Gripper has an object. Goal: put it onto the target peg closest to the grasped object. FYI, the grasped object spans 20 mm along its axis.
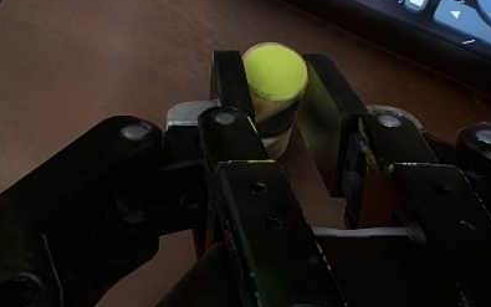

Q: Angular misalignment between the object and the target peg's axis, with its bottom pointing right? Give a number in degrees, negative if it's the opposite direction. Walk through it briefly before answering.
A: Bottom at (263, 105)
10 mm back along its center line: (268, 87)
If it were straight, that would be at (265, 88)
The difference has a component of 2.8 px right
At about 3.68 px/mm, that's 2.8 / 3.68 = 0.8 mm
Its rear end leans asin(0.8 / 10) = 5° that way, so its bottom points left
=> -5

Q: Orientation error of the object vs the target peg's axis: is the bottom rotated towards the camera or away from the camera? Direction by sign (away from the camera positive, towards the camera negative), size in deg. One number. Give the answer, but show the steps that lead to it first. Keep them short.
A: If it were straight, the object would be seen about 27° from end-on
It's seen about 31° from end-on
Its rear end leans 31 - 27 = 4° away from the camera, so its bottom points towards the camera
=> -4

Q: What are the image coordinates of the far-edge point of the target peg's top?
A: (268, 82)

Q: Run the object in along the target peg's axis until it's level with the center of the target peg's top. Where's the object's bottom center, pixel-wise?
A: (262, 107)
